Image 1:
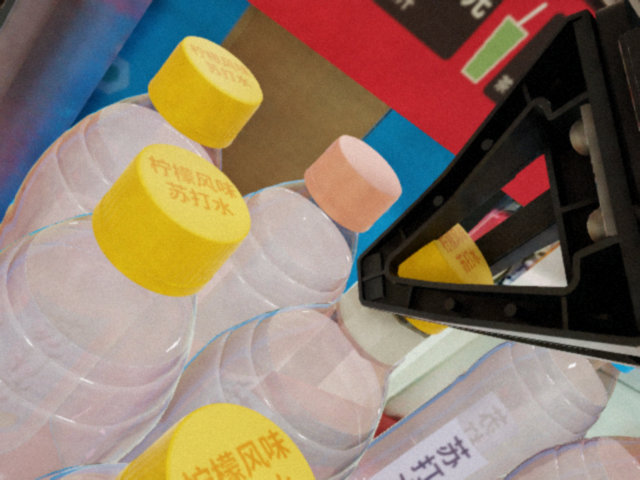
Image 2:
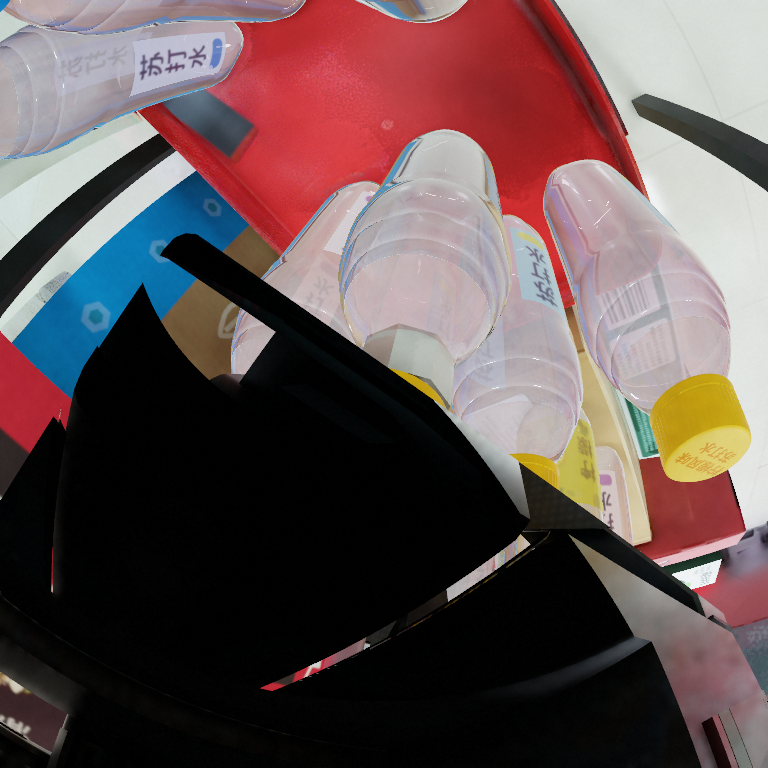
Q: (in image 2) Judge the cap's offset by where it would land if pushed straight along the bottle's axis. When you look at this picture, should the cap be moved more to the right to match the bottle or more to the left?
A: right
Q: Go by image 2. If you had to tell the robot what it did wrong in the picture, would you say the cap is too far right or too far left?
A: I'd say it's too far left.
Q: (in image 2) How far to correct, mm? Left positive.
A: -2.5 mm
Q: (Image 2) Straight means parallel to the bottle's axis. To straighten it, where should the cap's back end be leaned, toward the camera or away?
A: It should be leaned away from the camera.
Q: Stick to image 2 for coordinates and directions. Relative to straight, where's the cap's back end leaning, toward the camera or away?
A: It's leaning toward the camera.
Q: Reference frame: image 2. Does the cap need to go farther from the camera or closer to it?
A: Closer to the camera, by 2.4 mm.
